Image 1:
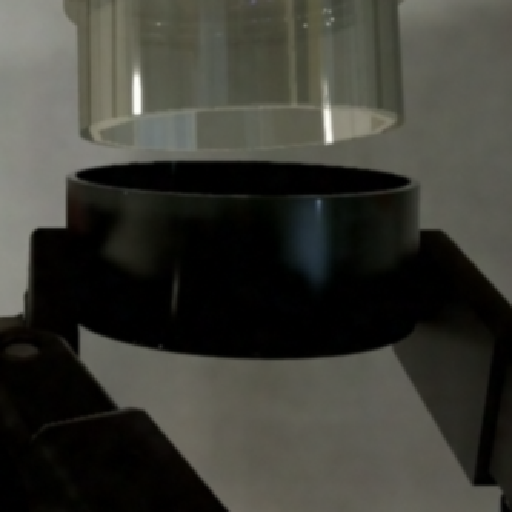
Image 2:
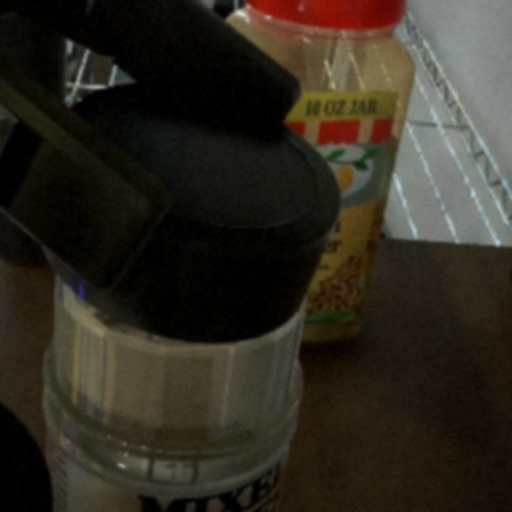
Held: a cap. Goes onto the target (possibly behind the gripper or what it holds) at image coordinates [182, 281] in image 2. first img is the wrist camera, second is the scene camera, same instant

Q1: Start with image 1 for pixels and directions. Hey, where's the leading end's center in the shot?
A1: (237, 175)
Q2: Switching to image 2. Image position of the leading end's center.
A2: (175, 249)
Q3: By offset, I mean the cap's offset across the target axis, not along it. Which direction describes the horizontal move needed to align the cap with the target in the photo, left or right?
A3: Right
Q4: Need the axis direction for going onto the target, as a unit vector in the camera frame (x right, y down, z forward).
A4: [-0.09, 0.85, 0.53]
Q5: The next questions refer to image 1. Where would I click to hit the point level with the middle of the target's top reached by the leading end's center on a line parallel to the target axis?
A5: (235, 130)
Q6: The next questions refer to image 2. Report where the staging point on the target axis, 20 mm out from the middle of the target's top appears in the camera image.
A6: (190, 193)
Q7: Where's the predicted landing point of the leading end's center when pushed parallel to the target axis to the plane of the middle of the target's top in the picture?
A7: (172, 280)
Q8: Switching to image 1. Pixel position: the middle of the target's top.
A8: (237, 131)
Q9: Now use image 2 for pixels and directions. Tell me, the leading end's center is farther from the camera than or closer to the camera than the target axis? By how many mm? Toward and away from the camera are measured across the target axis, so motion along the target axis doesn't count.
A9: farther, 0.2 mm
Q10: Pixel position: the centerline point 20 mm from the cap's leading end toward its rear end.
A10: (202, 165)
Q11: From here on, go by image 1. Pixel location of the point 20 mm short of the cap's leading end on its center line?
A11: (235, 300)
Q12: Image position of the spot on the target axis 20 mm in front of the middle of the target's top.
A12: (242, 257)
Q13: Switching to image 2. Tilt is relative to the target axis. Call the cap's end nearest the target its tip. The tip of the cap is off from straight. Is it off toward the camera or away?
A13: away
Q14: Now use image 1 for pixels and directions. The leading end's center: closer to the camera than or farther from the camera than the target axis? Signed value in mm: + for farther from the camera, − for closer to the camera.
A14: -1.9
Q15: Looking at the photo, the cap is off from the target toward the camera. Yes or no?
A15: Yes
